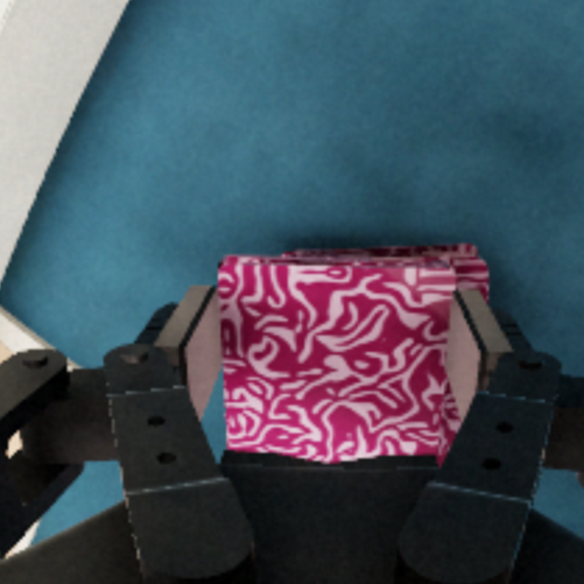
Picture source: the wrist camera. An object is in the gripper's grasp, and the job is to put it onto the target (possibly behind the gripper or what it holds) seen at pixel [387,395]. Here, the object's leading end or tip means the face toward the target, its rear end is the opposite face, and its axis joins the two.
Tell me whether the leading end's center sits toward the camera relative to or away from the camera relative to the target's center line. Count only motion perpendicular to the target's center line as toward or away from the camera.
toward
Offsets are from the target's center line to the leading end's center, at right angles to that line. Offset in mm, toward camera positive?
4.1 mm
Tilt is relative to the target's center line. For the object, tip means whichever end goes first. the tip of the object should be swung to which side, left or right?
right
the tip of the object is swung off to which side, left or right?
left
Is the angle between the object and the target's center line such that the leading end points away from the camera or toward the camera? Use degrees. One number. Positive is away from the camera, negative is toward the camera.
-1
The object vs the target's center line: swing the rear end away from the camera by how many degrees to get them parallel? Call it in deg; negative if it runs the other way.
-1
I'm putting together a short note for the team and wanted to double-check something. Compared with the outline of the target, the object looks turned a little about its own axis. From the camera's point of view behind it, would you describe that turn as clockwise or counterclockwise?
Clockwise
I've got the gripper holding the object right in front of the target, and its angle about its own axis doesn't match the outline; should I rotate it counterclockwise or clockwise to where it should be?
Rotate it 5° counterclockwise.
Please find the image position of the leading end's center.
[330, 404]
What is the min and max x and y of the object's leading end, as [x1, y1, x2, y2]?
[218, 252, 452, 516]
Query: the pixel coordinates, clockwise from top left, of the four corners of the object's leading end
[218, 252], [452, 258], [420, 516], [233, 510]
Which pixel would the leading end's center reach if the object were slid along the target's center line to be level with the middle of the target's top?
[342, 372]
